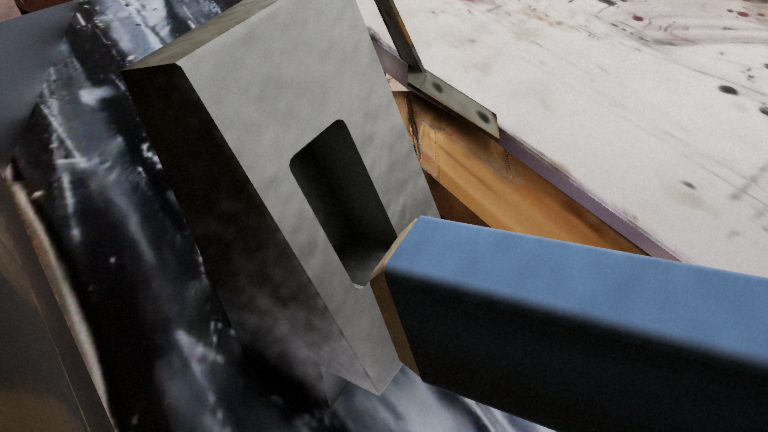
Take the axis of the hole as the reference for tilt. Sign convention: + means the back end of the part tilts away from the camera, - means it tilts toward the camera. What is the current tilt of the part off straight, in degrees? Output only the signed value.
+11

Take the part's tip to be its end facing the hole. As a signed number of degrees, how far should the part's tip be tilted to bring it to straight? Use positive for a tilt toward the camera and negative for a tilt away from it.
-11°

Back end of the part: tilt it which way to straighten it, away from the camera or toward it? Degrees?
Toward the camera, 11°

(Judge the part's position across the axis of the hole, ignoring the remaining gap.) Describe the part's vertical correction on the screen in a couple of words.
Move it up

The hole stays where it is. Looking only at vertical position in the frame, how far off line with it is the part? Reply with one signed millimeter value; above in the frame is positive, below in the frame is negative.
-16.9 mm

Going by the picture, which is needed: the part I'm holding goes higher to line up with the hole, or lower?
higher
